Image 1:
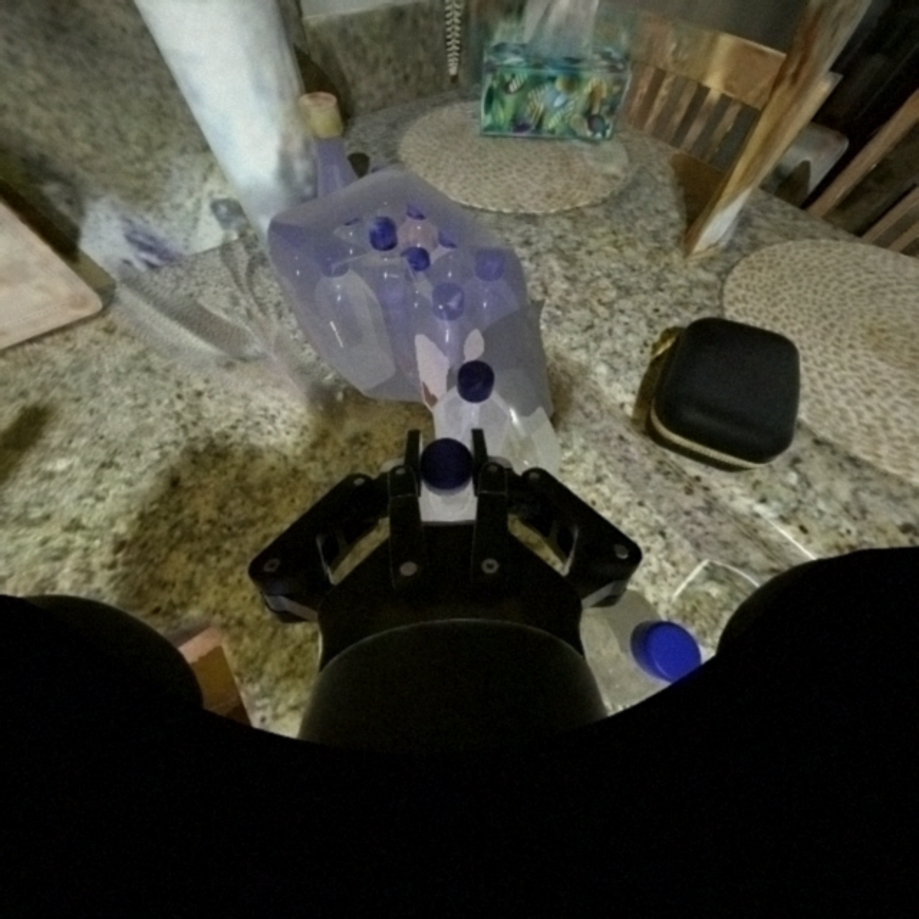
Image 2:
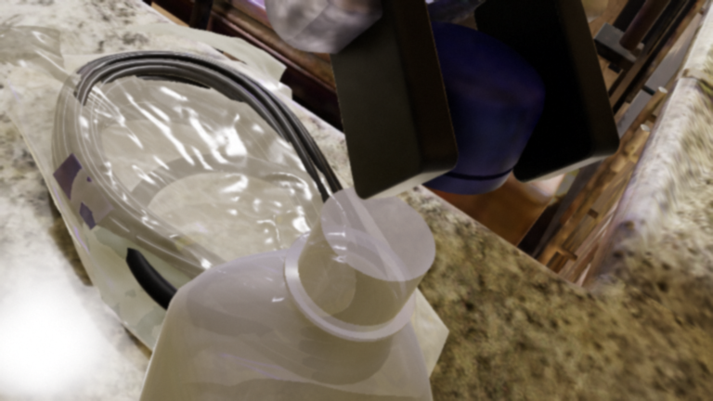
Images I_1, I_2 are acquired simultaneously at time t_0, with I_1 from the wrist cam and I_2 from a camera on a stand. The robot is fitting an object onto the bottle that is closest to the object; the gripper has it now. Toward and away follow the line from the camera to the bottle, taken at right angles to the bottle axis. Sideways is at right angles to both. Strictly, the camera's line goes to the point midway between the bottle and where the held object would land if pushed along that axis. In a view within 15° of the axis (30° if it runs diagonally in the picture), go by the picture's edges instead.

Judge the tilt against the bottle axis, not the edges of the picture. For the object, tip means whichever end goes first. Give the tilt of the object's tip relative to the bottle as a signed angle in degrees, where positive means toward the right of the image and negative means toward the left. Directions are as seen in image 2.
+5°
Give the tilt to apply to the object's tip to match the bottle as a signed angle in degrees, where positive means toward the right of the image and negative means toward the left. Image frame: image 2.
-5°
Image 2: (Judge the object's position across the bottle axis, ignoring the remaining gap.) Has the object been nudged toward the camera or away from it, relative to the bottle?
Away from it
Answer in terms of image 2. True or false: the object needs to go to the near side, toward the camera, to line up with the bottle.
True
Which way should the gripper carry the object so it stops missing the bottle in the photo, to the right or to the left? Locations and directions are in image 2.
It should carry it to the left.
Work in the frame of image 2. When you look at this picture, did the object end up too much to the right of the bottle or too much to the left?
right
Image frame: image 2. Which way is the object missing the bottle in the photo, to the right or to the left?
It's missing it to the right.
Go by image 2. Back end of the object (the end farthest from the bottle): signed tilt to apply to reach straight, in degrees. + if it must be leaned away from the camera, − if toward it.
-5°
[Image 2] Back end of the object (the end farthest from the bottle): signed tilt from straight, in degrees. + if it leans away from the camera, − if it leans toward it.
5°
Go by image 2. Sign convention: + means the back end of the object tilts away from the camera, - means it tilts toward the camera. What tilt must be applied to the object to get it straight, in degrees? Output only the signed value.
-5
